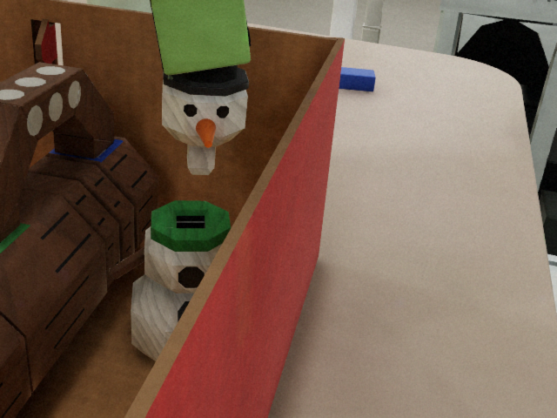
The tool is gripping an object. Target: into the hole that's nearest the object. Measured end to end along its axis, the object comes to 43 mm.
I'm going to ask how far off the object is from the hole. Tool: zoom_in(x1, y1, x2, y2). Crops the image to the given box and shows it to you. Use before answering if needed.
zoom_in(70, 50, 280, 260)
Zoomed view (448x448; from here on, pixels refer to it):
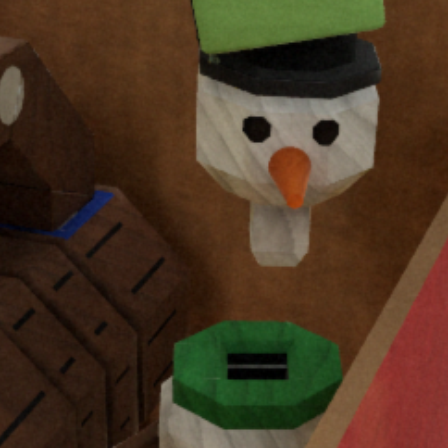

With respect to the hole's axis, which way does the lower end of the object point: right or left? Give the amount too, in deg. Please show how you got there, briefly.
Lower end at (277, 258)
30 mm back along its center line: (288, 60)
If it were straight, that would be at (282, 59)
The difference has a component of 6.1 px right
At about 7.44 px/mm, that's 6.1 / 7.44 = 0.8 mm
Its tail end leans asin(0.8 / 30) = 2° that way, so its lower end points left
=> left, 2°

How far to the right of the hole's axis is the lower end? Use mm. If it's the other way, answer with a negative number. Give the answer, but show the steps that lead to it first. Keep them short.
Lower end at (277, 258), hole at (257, 360)
Gap along the axis ≈ 16.8 mm
Pushed straight in, it lands at (274, 359)
Its miss has a component of 16.5 px right
Scale that way ≈ 6.7 px/mm
Offset = 16.5 / 6.7 = 2.5 mm
=> +2.5

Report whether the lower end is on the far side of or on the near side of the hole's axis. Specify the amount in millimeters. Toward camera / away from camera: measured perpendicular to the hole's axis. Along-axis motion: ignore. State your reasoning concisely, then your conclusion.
Lower end at (277, 258), hole at (257, 360)
Gap along the axis ≈ 16.8 mm
Pushed straight in, it lands at (274, 359)
Its miss has a component of 1.5 px to the far side
Scale that way ≈ 3.34 px/mm
Offset = 1.5 / 3.34 = 0.4 mm
=> far side, 0.4 mm

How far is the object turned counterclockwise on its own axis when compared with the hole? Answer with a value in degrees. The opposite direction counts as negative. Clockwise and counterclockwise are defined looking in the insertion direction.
+1
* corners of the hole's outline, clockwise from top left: (222, 343), (290, 343), (293, 377), (223, 377)
